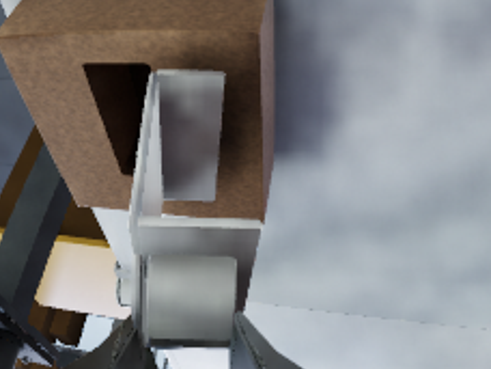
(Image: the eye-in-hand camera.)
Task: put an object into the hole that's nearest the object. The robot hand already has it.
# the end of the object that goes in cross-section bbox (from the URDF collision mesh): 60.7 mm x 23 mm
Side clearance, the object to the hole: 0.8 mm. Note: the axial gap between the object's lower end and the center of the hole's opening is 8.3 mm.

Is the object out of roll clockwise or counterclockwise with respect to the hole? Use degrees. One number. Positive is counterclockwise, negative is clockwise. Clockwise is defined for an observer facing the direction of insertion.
-7
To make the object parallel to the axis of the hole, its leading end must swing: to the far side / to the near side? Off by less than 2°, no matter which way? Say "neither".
Near side
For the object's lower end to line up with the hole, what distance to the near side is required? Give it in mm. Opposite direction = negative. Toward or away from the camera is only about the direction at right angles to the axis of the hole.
-12
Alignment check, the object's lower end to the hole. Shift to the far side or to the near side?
Far side
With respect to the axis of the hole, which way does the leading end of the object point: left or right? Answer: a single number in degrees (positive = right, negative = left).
-8
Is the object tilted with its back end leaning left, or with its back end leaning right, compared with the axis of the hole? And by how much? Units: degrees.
Right, 8°
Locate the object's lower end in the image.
[186, 139]
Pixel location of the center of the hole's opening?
[133, 126]
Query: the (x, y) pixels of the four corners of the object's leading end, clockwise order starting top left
[149, 68], [224, 70], [215, 196], [156, 194]
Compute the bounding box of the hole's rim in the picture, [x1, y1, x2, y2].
[81, 63, 177, 179]
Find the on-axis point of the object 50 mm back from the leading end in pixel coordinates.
[180, 261]
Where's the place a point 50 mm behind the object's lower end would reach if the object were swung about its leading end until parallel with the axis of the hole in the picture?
[150, 266]
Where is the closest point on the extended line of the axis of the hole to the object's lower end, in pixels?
[127, 143]
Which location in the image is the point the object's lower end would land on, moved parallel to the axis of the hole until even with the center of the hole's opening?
[191, 122]
